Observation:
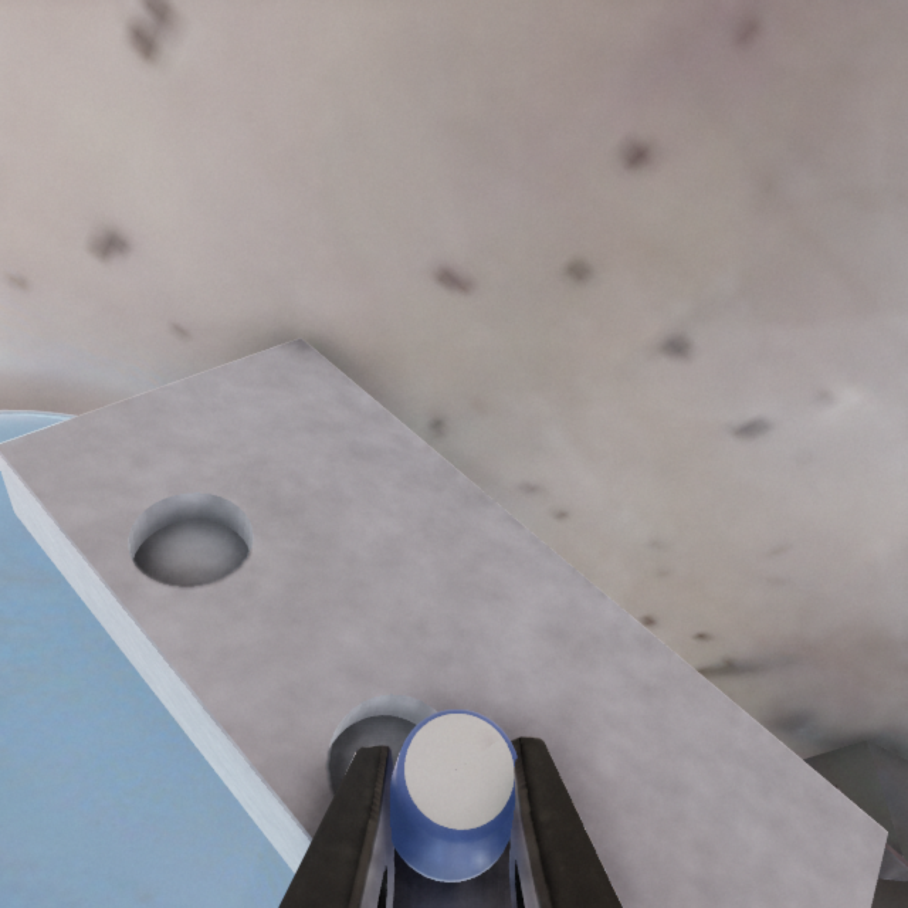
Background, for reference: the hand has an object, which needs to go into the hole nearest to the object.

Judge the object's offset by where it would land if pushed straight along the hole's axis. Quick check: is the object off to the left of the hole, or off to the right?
It's off to the right.

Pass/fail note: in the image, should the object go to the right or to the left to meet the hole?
To the left

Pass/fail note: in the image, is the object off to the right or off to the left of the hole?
Off to the right

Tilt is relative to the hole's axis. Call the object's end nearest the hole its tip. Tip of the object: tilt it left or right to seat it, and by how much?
Left by 10°

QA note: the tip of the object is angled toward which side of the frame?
Right

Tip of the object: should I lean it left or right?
Left.

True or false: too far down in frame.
True
